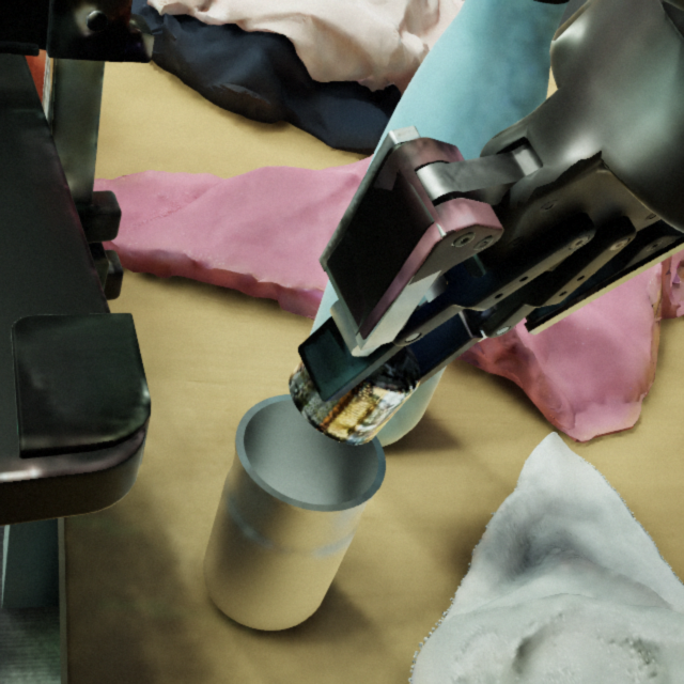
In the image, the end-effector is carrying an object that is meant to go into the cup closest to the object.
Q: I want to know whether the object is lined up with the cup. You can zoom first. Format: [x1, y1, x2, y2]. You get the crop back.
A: [190, 310, 440, 560]
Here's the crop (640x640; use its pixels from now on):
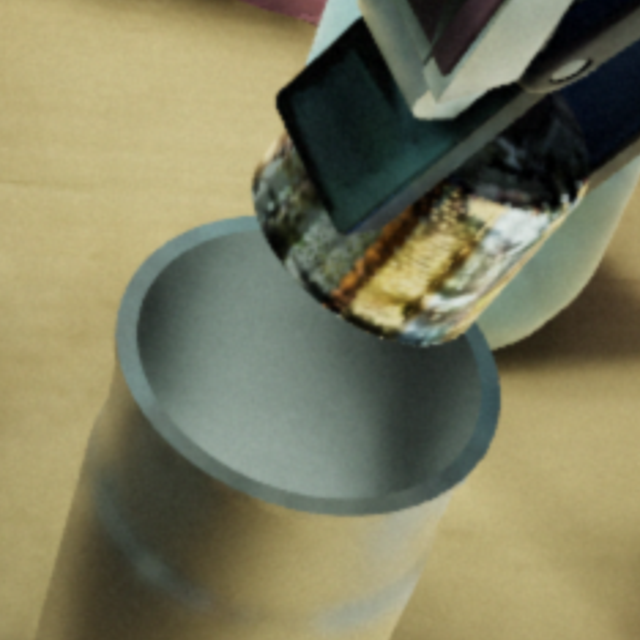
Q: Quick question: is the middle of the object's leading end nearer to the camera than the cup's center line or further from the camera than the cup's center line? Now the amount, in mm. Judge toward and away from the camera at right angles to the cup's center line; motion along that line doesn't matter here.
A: 3.0 mm further
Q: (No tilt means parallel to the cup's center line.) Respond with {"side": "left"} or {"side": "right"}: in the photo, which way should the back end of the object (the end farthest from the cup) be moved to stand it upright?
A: {"side": "left"}
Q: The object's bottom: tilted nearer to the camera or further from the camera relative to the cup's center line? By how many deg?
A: 6 degrees nearer
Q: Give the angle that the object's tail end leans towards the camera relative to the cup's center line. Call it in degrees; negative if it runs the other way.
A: -6
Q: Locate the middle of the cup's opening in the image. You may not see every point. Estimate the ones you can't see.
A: (310, 359)
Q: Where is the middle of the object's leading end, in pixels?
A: (365, 241)
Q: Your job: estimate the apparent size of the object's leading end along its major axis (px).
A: 267
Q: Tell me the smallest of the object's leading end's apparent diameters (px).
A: 153
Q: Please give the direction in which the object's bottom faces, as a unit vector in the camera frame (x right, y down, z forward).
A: [-0.52, 0.67, 0.53]
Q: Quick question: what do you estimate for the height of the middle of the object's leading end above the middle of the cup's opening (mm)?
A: 22.9
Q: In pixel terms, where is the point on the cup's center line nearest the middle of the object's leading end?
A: (351, 251)
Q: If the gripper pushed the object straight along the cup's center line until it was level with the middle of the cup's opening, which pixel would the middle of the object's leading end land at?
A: (324, 349)
